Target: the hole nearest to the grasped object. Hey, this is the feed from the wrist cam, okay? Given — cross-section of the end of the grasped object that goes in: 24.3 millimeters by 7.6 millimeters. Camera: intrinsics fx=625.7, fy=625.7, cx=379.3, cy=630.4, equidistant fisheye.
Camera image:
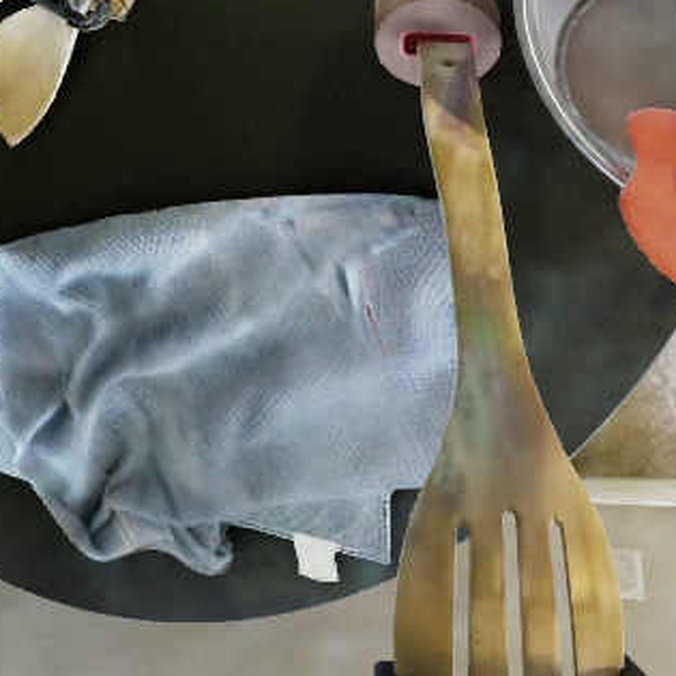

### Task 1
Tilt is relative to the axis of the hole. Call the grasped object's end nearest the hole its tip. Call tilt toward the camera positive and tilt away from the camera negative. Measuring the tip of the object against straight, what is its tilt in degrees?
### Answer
-2.6°
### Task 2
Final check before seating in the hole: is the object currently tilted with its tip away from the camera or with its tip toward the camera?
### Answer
It is tilted with its tip 2.6° away from the camera.
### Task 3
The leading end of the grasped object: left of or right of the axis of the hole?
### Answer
Right
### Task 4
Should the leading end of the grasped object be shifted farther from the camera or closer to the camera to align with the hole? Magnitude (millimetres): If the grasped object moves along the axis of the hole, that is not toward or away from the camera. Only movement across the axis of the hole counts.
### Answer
Farther, 0.2 mm
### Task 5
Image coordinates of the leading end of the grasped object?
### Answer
(445, 46)
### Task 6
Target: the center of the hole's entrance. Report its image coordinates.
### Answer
(438, 44)
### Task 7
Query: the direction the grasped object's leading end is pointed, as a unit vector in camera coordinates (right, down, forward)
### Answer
[-0.02, -0.99, 0.11]
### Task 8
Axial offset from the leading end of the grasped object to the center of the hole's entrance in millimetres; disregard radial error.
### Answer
2.1 mm
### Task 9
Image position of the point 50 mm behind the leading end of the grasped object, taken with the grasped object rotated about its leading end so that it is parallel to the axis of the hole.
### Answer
(452, 111)
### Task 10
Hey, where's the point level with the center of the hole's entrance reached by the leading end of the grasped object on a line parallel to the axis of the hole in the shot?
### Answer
(445, 44)
